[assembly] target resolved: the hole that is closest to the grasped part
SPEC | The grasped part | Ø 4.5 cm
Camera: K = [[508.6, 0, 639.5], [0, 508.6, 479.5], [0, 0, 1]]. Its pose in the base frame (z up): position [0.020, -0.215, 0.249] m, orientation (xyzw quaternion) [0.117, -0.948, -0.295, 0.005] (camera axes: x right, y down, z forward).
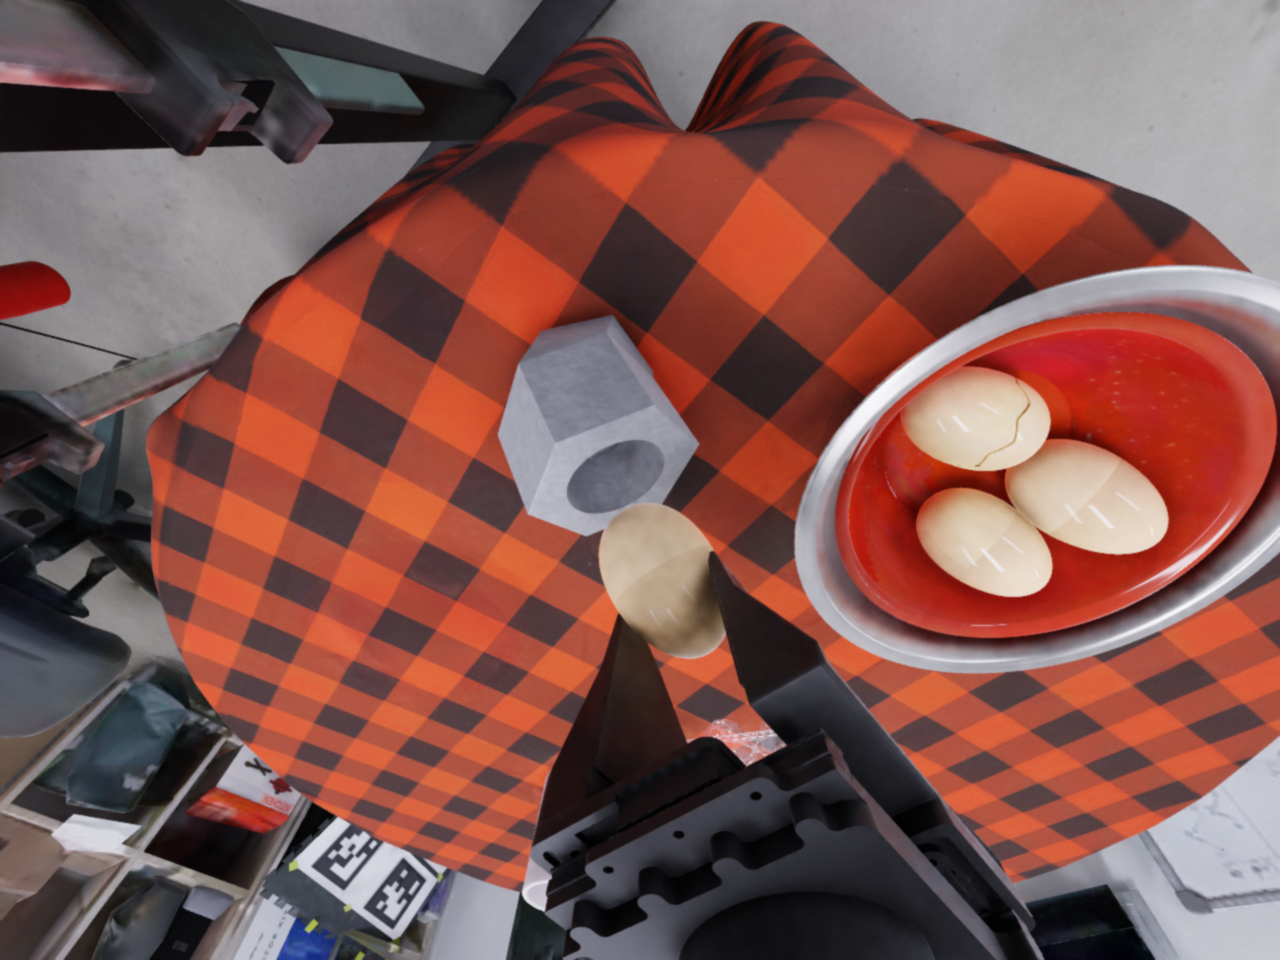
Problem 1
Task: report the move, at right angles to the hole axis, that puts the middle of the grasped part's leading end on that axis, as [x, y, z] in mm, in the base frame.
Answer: [-3.0, -2.6, -1.3]
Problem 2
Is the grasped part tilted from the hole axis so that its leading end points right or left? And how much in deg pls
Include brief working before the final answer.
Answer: Leading end at [623, 512]
50 mm back along its center line: [688, 616]
If it were straight, that would be at [677, 616]
The difference has a component of 9.8 px right
At about 2.67 px/mm, that's 9.8 / 2.67 = 3.7 mm
Its rear end leans asin(3.7 / 50) = 4° that way, so its leading end points left
Answer: 4° left
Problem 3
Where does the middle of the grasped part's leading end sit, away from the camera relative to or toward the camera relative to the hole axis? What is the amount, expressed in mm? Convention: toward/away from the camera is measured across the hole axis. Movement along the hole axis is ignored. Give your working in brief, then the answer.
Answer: Leading end at [623, 512], hole at [616, 478]
Gap along the axis ≈ 16.2 mm
Pushed straight in, it lands at [608, 483]
Its miss has a component of 0.5 px away from the camera
Scale that way ≈ 1.32 px/mm
Offset = 0.5 / 1.32 = 0.4 mm
Answer: 0.4 mm away
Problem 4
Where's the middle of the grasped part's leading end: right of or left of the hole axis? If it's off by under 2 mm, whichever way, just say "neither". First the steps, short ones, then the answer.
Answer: Leading end at [623, 512], hole at [616, 478]
Gap along the axis ≈ 16.2 mm
Pushed straight in, it lands at [608, 483]
Its miss has a component of 9.5 px left
Scale that way ≈ 2.29 px/mm
Offset = 9.5 / 2.29 = 4.1 mm
Answer: Left
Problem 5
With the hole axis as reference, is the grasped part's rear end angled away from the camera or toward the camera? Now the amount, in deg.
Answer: 14° away
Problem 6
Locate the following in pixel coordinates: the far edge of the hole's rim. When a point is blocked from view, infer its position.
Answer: [629, 503]
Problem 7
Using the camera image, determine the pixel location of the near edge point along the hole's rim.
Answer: [601, 449]
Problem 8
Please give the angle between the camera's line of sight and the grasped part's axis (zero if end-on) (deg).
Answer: 72
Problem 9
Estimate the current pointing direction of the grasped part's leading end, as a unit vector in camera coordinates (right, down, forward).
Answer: [-0.51, -0.79, 0.34]
